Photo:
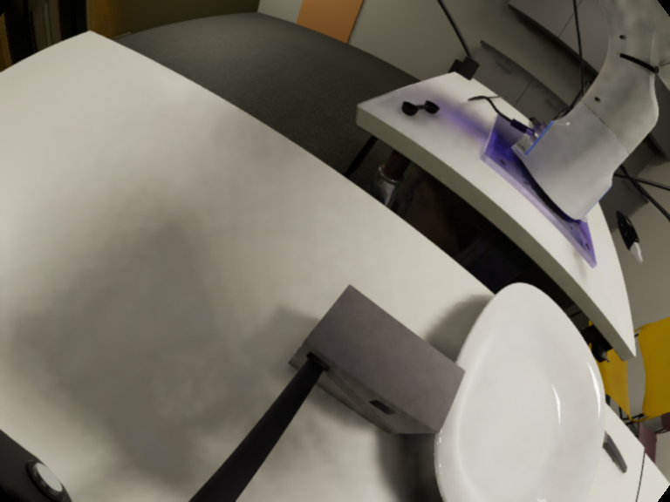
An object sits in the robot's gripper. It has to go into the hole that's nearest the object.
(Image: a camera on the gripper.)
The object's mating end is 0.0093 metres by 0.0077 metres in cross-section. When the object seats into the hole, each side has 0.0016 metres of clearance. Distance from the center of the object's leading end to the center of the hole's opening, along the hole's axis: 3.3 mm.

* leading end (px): [314, 366]
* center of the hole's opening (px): [318, 362]
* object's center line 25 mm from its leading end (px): [286, 406]
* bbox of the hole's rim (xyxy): [305, 351, 333, 372]
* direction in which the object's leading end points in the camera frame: [0.39, -0.35, 0.85]
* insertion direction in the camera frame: [0.54, -0.59, 0.60]
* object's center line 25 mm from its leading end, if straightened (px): [280, 409]
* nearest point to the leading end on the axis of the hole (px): [314, 367]
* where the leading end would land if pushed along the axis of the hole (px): [318, 360]

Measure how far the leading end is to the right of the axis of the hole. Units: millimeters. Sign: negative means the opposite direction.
-0.4

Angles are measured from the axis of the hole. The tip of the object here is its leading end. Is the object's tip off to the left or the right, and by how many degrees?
The left, 2°

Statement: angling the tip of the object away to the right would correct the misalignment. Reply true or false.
true

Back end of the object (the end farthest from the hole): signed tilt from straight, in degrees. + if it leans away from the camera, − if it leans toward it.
-21°
